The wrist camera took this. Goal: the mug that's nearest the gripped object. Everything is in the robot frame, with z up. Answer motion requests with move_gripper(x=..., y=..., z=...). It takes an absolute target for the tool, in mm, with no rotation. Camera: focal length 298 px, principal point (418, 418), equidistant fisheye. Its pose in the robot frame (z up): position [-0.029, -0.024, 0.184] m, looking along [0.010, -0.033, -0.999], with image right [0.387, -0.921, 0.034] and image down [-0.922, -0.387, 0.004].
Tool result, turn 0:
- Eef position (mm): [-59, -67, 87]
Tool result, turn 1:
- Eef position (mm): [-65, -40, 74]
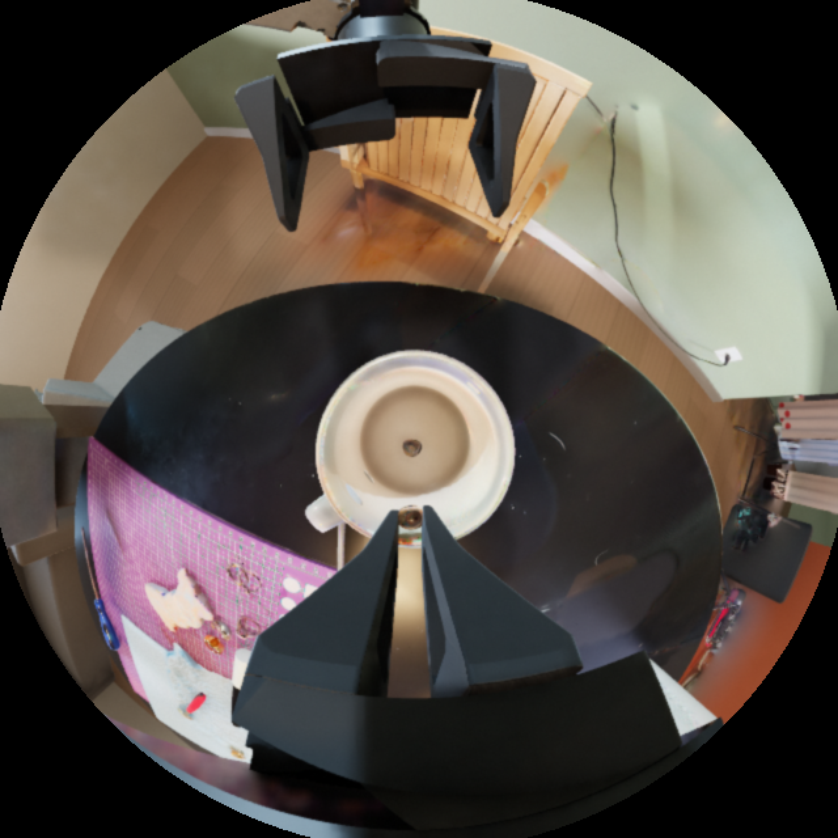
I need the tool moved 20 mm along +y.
move_gripper(x=-65, y=-20, z=74)

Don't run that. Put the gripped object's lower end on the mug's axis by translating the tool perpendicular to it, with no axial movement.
move_gripper(x=-43, y=-32, z=74)
